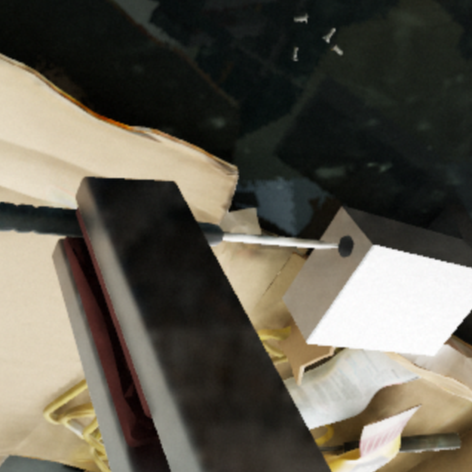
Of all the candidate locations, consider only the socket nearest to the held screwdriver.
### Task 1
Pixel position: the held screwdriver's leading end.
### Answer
[336, 245]
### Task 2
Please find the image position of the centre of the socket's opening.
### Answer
[345, 246]
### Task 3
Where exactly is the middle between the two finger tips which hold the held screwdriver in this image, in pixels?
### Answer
[114, 220]
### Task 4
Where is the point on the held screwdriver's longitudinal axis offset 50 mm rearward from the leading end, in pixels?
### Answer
[136, 228]
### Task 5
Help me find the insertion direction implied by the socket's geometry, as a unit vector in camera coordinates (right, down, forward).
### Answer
[0.80, 0.22, 0.55]
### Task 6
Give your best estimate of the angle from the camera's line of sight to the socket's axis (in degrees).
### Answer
48°
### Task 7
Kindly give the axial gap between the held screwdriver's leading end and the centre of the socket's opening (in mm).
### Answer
3.1 mm
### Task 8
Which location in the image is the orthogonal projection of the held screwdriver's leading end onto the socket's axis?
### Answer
[336, 244]
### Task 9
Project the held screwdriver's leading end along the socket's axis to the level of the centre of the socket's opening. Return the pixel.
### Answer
[346, 248]
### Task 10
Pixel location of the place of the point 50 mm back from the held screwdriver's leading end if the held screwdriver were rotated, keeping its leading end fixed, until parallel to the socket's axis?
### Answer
[141, 201]
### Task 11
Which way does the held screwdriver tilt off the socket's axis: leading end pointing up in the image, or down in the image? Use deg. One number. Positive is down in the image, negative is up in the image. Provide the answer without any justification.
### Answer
-6
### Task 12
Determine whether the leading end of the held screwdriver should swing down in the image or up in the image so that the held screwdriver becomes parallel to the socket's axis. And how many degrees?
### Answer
down, 6°
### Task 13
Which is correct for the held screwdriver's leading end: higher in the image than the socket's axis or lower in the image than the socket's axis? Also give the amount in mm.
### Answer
lower, 0.4 mm
